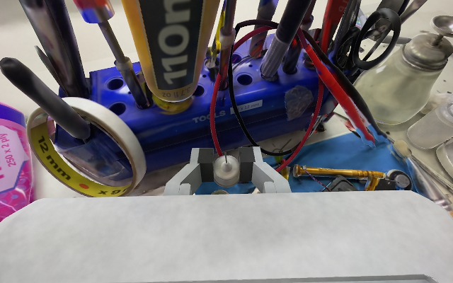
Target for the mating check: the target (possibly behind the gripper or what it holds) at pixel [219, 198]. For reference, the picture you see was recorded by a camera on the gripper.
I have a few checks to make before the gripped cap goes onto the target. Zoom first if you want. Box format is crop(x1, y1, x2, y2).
crop(170, 120, 270, 220)
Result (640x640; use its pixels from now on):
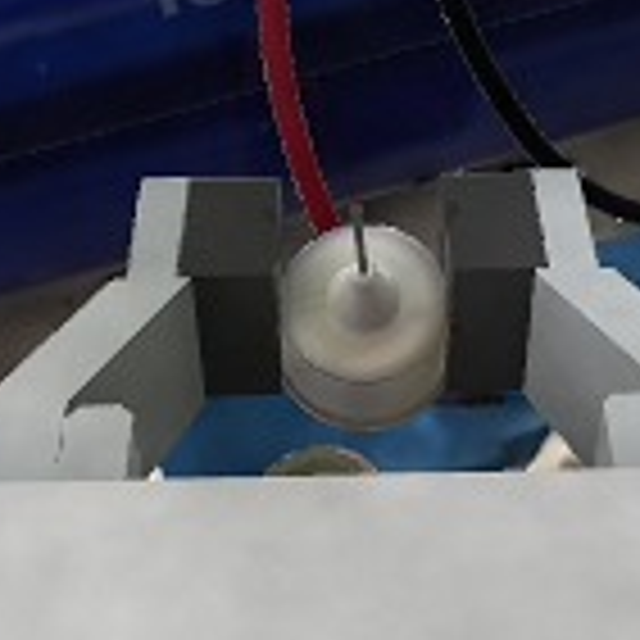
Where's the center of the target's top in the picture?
(319, 498)
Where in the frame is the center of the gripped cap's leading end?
(364, 343)
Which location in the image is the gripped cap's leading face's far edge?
(359, 261)
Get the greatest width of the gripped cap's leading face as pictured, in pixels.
179
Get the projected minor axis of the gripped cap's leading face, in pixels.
169
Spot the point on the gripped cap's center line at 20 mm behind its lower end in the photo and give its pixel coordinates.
(364, 269)
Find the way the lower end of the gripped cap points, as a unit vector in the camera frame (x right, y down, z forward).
[0.00, 0.49, 0.87]
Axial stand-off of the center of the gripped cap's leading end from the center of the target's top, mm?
32 mm
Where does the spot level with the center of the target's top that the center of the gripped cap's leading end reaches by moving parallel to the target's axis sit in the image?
(364, 434)
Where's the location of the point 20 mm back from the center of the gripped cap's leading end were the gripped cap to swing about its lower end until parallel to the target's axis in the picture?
(364, 268)
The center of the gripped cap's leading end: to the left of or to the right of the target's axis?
right
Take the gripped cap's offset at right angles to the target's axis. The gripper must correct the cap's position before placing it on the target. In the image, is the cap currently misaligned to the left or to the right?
To the right
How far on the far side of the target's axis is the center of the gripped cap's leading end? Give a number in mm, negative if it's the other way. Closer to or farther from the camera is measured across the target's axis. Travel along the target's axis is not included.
8
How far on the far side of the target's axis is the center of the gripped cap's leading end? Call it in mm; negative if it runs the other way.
8
